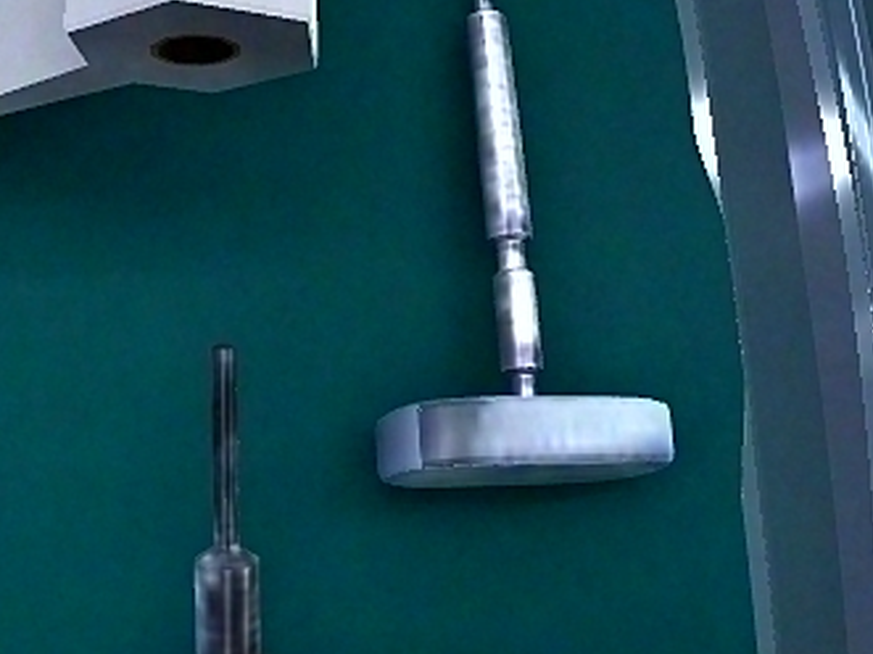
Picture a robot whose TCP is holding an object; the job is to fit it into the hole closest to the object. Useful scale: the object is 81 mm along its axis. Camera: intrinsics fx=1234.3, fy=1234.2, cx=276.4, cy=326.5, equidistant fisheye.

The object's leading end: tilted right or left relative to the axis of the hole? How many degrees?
left, 1 degree
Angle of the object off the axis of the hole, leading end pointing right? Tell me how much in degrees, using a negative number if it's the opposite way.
-1
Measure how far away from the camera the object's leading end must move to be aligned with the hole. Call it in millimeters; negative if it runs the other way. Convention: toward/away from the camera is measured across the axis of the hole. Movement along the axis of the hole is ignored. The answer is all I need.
-2.8
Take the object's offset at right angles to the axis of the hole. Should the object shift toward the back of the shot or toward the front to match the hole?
Toward the front
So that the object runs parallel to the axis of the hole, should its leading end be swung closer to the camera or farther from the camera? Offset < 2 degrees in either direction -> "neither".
farther
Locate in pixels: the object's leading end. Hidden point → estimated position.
(223, 343)
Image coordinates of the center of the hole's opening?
(195, 50)
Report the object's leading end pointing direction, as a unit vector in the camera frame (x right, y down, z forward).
[-0.01, -1.00, -0.10]
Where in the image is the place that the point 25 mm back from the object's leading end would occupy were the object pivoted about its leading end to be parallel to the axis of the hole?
(224, 639)
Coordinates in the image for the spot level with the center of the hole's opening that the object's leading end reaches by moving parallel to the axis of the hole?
(224, 62)
